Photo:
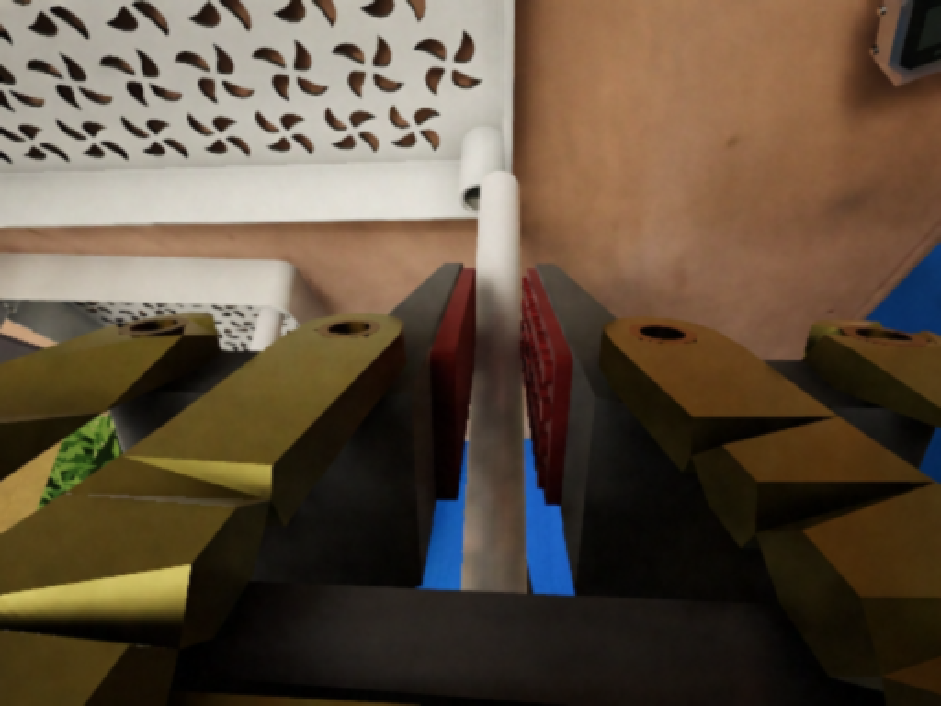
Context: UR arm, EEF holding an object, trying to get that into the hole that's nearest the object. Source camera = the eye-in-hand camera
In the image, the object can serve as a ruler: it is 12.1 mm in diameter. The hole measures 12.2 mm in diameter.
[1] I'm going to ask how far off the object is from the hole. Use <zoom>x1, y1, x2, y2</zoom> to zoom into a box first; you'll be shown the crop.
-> <zoom>400, 130, 590, 320</zoom>
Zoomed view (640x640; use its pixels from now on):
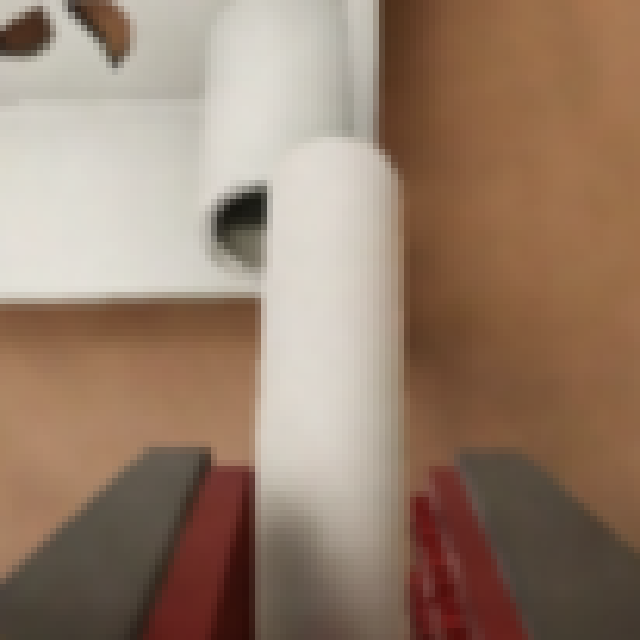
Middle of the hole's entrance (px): [277, 233]
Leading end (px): [334, 191]
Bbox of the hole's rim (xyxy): [216, 189, 340, 275]
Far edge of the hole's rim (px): [277, 275]
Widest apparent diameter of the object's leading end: 132 px
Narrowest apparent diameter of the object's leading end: 109 px
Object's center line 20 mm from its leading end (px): [332, 346]
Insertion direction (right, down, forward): [0.03, -0.92, 0.38]
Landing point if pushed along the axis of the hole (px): [334, 160]
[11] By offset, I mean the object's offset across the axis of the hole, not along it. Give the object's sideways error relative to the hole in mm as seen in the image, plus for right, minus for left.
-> +5.3 mm
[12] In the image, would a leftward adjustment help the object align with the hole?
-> Yes
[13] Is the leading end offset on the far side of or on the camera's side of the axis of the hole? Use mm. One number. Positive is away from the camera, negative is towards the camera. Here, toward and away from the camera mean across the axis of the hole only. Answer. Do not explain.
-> -10.0
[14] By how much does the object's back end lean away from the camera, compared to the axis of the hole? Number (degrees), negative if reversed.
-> -9
